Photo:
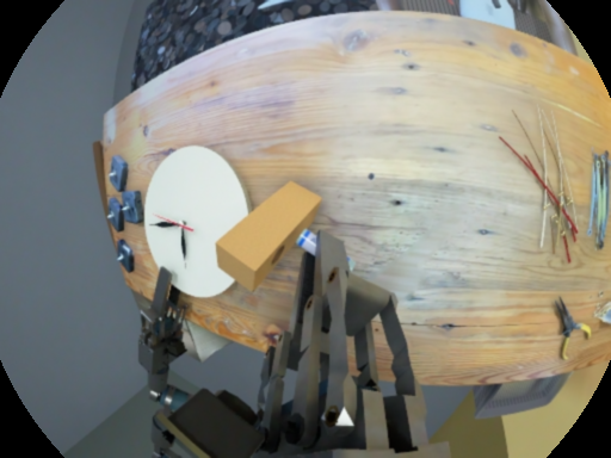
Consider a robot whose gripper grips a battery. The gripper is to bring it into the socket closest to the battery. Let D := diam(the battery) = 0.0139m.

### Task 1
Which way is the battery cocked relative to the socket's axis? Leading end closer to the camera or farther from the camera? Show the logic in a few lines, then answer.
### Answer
If it were straight, the battery would be seen about 79° from end-on
It's seen about 86° from end-on
Its rear end leans 86 - 79 = 7° farther from the camera, so its leading end points closer to the camera
Final answer: Closer
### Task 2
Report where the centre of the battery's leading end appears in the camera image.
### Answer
(300, 235)
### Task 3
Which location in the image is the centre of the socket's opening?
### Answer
(278, 254)
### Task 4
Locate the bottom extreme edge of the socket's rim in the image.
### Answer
(272, 263)
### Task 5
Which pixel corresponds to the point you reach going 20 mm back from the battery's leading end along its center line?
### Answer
(321, 249)
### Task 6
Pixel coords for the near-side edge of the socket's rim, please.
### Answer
(275, 254)
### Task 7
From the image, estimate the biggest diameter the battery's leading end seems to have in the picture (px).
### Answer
18
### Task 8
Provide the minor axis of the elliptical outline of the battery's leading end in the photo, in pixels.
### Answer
1
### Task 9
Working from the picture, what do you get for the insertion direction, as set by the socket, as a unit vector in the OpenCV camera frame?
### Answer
[-0.85, -0.50, 0.18]
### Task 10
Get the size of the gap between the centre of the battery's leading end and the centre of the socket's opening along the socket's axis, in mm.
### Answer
6.8
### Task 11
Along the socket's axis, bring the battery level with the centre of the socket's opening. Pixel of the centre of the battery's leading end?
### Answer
(293, 231)
